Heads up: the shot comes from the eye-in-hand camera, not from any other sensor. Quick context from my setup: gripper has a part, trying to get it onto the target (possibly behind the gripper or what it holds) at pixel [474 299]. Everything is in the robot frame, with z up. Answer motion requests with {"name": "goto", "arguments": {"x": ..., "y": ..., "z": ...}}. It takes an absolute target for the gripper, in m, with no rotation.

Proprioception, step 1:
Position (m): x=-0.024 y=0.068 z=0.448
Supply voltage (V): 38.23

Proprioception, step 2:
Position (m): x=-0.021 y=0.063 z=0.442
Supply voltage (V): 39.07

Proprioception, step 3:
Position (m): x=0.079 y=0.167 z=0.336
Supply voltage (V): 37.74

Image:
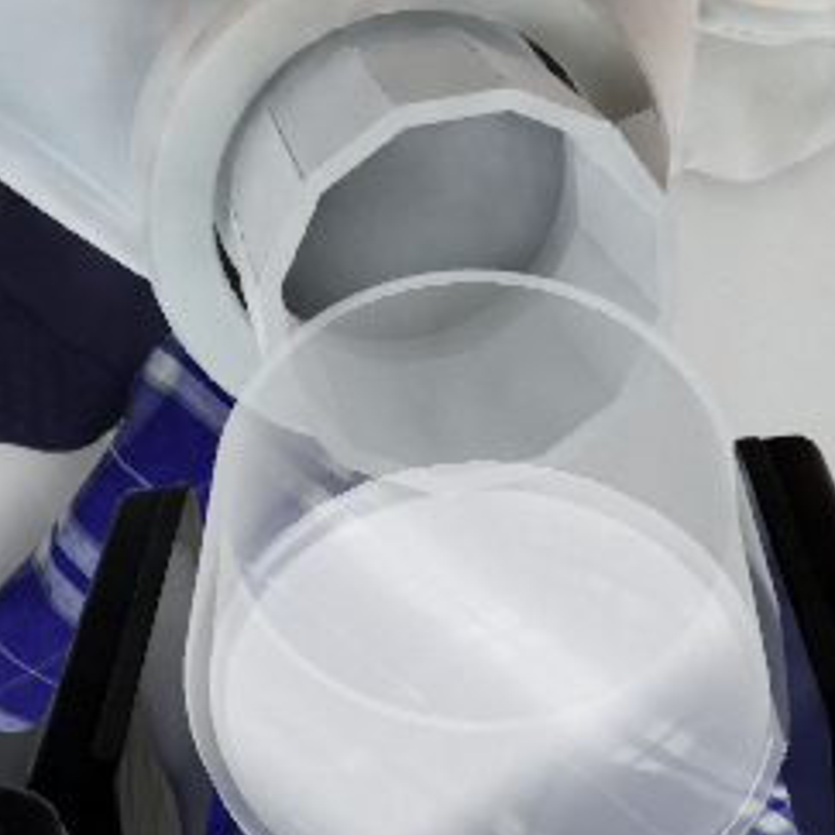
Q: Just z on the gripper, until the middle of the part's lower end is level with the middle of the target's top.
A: {"name": "goto", "arguments": {"x": 0.079, "y": 0.167, "z": 0.324}}
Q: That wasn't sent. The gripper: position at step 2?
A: x=-0.021 y=0.063 z=0.442
